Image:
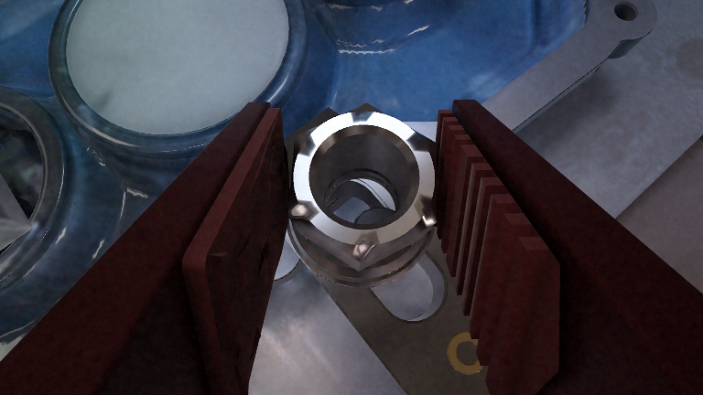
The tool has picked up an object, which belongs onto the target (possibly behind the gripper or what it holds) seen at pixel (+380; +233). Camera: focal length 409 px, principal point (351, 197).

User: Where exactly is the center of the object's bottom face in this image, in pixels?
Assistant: (360, 212)
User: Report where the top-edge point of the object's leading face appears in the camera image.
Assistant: (360, 143)
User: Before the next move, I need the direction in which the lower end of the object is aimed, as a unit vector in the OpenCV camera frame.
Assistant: [0.00, 0.27, 0.96]
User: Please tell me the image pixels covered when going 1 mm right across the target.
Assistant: 4.1
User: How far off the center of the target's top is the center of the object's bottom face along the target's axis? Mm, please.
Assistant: Hard to tell from nearly end-on: roughly 6 to 17 mm. A side view would settle it.
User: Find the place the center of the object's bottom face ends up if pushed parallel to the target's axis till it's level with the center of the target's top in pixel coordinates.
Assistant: (360, 224)
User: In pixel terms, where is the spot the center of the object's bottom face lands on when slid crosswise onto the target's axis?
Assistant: (384, 221)
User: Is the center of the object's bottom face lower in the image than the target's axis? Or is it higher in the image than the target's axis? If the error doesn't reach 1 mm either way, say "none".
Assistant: higher
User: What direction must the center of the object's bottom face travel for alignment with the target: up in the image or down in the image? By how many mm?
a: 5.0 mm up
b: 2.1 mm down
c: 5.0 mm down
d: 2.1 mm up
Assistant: b
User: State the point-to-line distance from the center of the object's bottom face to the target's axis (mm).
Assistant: 5.5 mm
